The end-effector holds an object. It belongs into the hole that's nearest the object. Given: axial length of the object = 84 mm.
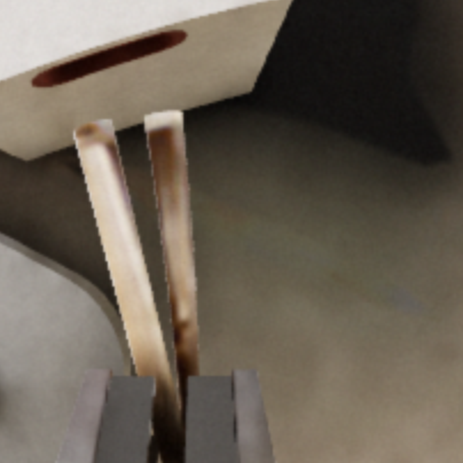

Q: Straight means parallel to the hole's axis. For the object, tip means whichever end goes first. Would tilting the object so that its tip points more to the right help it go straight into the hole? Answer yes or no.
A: no
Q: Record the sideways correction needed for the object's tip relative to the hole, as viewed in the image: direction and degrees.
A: Left, 6°
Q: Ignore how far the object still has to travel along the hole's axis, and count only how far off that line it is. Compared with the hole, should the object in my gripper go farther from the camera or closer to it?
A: It should go closer to the camera.
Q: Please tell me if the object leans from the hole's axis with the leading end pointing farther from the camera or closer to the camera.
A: farther
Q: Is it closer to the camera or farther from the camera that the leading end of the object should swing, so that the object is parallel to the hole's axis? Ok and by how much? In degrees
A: closer, 7°
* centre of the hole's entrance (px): [108, 59]
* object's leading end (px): [126, 116]
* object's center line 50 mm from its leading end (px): [172, 367]
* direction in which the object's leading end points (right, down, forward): [-0.18, -0.98, 0.03]
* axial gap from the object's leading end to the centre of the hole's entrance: 12.3 mm
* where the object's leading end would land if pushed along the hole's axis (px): [109, 62]
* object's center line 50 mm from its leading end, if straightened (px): [197, 355]
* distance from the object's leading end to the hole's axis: 2.1 mm
